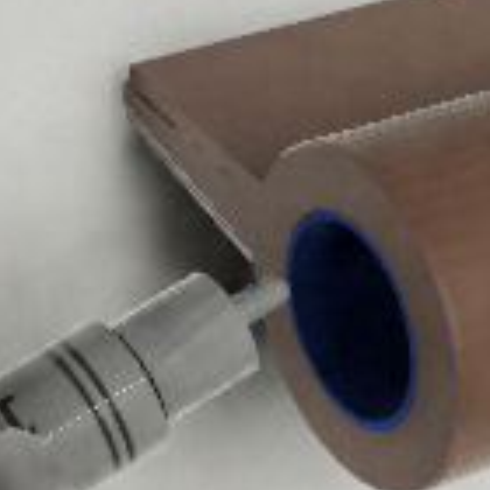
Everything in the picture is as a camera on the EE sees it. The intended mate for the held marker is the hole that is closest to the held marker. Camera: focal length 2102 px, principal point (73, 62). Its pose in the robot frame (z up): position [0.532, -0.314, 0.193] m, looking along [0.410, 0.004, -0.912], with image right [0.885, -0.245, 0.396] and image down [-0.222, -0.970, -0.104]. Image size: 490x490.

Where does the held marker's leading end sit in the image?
(287, 282)
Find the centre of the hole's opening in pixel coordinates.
(348, 320)
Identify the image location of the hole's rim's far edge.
(300, 334)
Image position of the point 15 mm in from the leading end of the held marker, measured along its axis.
(144, 371)
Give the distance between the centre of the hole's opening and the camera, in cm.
18.5 cm
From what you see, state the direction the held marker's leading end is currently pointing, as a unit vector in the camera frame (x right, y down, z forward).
[0.83, -0.47, 0.30]
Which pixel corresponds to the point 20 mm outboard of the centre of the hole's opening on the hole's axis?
(146, 386)
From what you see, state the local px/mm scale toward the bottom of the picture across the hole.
11.7
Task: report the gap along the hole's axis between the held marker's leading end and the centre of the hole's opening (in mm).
3.9
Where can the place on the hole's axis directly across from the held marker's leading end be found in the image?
(309, 332)
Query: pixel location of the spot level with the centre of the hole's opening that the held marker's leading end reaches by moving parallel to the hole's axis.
(325, 270)
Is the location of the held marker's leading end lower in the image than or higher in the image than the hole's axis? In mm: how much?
4.6 mm higher
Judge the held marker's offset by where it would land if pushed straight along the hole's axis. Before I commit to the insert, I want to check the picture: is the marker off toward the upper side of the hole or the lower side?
It's off toward the upper side in the picture.
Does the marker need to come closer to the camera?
Yes.
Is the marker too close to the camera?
No.
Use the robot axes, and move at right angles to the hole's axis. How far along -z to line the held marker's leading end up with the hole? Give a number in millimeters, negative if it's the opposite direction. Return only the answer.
-1.7
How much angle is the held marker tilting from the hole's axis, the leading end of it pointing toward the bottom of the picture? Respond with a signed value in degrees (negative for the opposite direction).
-13
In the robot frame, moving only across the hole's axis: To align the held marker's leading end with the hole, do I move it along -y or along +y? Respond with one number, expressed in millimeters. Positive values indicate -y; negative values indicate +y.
4.4
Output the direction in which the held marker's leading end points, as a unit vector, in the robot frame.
[0.96, 0.25, 0.11]
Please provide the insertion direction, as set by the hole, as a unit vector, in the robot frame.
[1.00, 0.00, 0.00]
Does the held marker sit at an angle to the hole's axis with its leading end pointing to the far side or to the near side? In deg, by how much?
8° to the near side
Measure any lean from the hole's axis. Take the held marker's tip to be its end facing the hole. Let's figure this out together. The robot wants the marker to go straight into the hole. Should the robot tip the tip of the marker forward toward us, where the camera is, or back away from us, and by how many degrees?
Back away from us, 8 degrees.
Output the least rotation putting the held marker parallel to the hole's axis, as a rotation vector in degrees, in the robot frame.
[0, 6, -14]
